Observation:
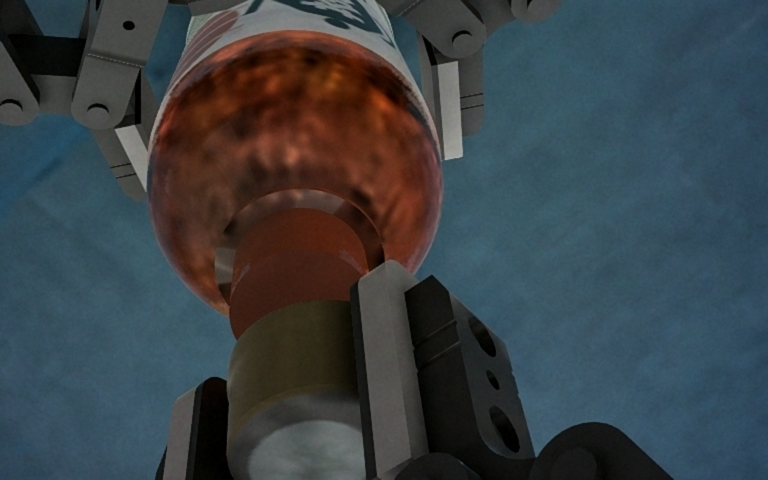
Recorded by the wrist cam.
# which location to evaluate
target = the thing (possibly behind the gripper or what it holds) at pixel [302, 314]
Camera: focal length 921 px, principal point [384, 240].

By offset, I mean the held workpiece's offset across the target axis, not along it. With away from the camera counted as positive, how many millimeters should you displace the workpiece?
-1.7 mm
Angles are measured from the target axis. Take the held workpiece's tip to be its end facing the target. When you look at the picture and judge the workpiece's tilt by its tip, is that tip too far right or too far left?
The tip is too far right.
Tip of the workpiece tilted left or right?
Right
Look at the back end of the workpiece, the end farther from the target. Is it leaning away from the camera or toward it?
Away
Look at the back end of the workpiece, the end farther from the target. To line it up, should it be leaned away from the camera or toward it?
Toward it
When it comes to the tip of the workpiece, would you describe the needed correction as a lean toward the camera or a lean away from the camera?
Away
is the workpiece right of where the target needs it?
yes
